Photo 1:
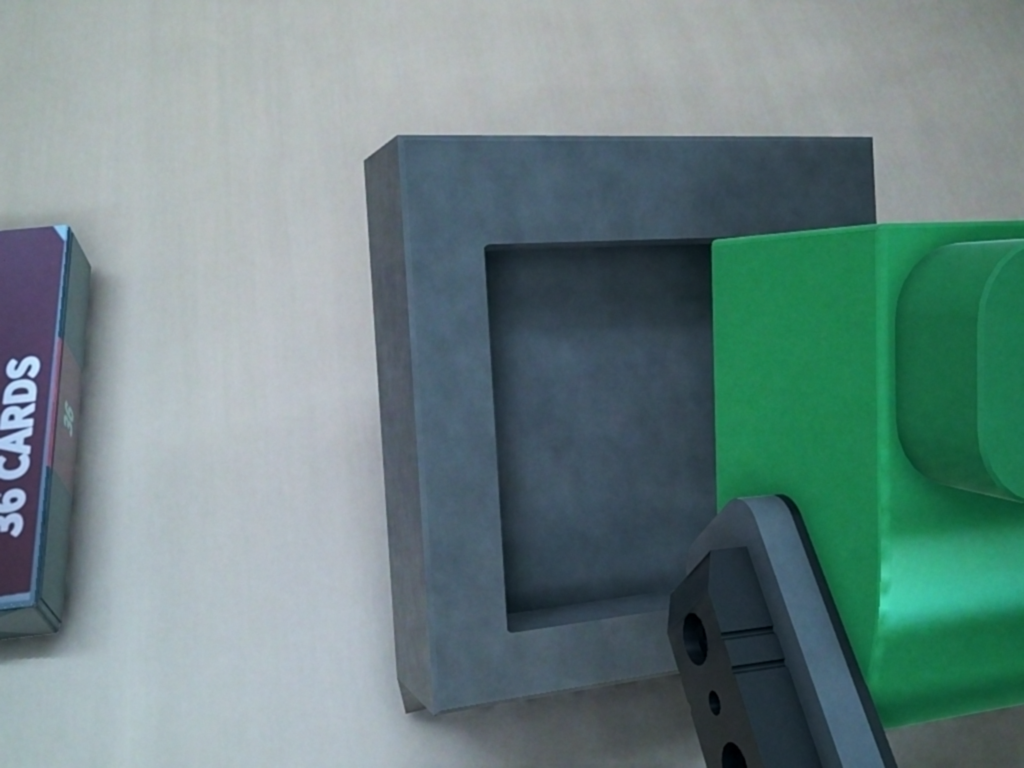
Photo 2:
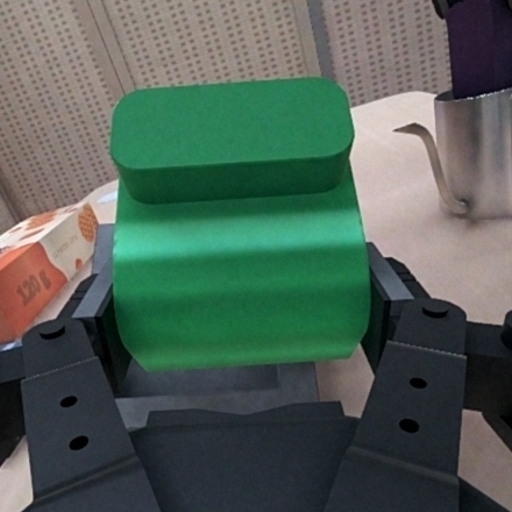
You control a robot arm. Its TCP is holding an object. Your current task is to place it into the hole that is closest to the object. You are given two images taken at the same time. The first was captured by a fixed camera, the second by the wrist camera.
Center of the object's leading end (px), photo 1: [900, 445]
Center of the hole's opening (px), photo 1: [669, 424]
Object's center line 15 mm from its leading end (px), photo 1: [970, 459]
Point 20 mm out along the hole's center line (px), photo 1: [729, 430]
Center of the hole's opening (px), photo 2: [195, 315]
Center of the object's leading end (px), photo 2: [242, 274]
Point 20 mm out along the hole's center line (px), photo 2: [189, 292]
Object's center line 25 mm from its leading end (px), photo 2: [239, 233]
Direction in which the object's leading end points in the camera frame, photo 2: [0.03, 0.43, 0.90]
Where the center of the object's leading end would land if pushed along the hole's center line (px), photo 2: [244, 319]
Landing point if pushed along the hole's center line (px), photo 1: [767, 432]
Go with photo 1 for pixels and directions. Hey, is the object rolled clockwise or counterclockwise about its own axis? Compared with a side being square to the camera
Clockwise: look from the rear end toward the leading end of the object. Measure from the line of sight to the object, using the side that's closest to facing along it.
Counterclockwise
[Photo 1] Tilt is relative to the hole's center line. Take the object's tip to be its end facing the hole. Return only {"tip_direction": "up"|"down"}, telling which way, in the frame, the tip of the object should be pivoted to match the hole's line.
{"tip_direction": "down"}
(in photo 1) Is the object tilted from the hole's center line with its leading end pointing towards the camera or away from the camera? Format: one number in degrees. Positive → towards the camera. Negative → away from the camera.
-1
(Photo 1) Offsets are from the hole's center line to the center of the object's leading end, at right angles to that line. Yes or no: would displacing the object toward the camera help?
Yes
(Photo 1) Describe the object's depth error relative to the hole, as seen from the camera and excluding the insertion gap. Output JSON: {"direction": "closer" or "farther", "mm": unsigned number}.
{"direction": "farther", "mm": 19.7}
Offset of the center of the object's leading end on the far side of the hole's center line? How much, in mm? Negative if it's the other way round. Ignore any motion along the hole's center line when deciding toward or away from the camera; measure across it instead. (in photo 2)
-5.0
